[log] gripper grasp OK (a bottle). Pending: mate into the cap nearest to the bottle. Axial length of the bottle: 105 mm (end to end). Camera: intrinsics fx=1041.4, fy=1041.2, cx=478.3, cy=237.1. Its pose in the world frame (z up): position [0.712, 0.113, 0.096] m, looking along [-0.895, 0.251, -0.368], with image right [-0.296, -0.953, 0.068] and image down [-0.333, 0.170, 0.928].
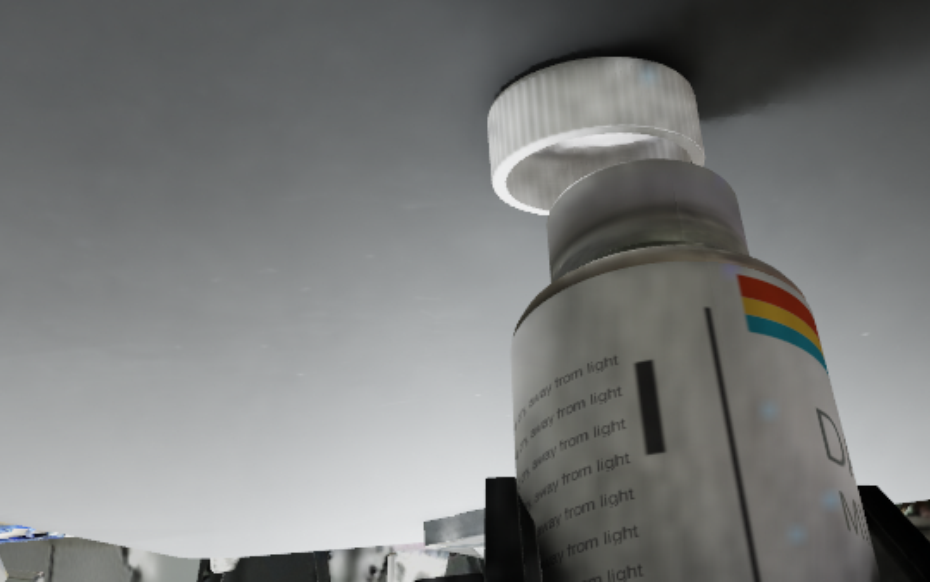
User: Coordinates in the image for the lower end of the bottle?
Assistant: (641, 222)
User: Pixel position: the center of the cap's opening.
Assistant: (597, 176)
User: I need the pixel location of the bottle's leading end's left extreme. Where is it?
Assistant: (547, 234)
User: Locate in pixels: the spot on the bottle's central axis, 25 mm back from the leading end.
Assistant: (659, 339)
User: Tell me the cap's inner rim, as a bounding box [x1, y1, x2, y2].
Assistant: [505, 133, 692, 213]
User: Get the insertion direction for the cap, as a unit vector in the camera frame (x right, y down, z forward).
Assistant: [-0.07, -0.93, 0.37]
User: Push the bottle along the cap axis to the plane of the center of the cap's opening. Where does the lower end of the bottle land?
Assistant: (634, 170)
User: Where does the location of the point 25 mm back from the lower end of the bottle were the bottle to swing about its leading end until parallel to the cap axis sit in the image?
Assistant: (659, 354)
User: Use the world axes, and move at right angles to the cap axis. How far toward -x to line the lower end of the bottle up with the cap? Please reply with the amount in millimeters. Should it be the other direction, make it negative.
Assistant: -0.7
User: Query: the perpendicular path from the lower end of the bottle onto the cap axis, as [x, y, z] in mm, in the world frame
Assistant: [0.7, 6.9, 0.0]
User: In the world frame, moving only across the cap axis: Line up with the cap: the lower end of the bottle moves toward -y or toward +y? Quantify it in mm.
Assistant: 6.9 mm +y
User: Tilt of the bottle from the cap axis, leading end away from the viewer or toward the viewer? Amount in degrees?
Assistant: 15.7 degrees away
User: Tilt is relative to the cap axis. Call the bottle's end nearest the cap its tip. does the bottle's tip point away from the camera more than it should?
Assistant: yes
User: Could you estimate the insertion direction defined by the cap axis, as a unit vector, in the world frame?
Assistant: [0.00, 0.00, -1.00]
